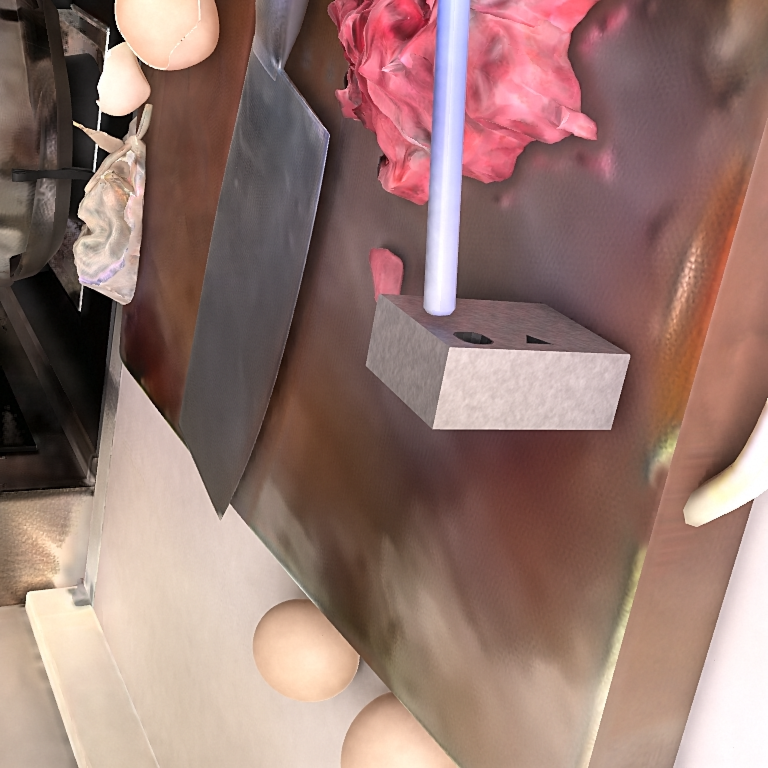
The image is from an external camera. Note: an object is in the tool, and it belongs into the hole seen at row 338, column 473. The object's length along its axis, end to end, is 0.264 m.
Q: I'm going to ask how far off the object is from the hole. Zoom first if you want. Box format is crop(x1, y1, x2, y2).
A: crop(350, 190, 550, 390)
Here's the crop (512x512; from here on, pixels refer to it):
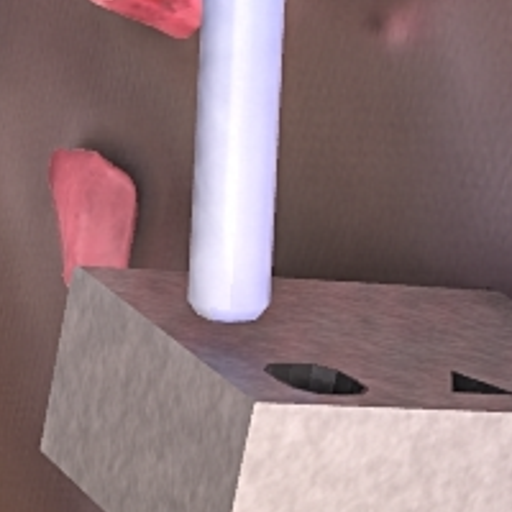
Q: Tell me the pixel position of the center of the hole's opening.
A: (316, 379)
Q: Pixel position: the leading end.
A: (228, 315)
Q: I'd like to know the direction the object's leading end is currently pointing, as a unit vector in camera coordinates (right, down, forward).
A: [-0.03, 0.97, 0.26]
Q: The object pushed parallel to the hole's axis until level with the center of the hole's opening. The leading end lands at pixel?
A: (222, 346)
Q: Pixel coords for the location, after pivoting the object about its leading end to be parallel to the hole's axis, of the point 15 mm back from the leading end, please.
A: (259, 159)
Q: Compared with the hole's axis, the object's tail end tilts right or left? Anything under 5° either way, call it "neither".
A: left
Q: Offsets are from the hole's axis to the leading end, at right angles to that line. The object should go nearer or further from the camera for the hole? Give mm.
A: Nearer, 4.6 mm.
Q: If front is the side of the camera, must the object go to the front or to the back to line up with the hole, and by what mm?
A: To the front, 4.6 mm.
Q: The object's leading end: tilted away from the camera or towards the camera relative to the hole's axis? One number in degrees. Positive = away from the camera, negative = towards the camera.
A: -4
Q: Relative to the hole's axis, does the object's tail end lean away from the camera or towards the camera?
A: away
